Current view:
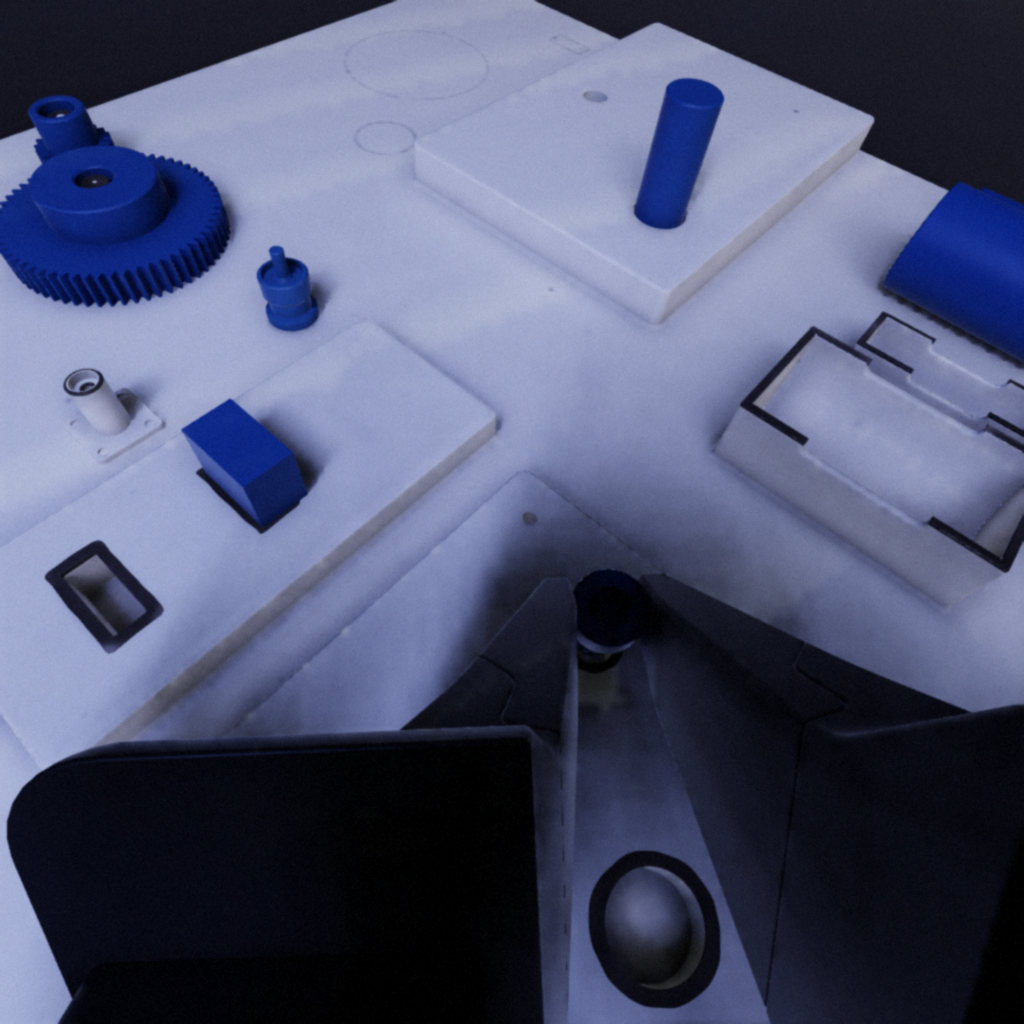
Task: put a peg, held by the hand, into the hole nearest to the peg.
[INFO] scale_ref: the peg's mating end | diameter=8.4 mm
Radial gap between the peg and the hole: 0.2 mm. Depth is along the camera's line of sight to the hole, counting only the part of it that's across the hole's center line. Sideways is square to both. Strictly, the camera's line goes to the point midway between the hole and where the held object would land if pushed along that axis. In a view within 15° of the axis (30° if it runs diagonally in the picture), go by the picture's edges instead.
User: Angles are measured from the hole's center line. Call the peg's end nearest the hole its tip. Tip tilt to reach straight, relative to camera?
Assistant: 14° toward the camera.
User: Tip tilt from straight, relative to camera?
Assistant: 14° away from the camera.
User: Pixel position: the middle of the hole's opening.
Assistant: (593, 642)
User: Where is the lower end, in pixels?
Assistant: (593, 637)
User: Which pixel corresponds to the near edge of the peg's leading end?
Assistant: (583, 655)
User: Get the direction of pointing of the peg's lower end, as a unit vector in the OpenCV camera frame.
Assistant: [0.04, 0.34, 0.94]
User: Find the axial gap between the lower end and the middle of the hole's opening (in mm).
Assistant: 2.6 mm
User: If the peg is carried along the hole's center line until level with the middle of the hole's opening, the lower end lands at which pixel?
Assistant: (591, 641)
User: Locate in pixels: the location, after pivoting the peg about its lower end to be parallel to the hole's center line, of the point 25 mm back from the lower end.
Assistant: (620, 584)
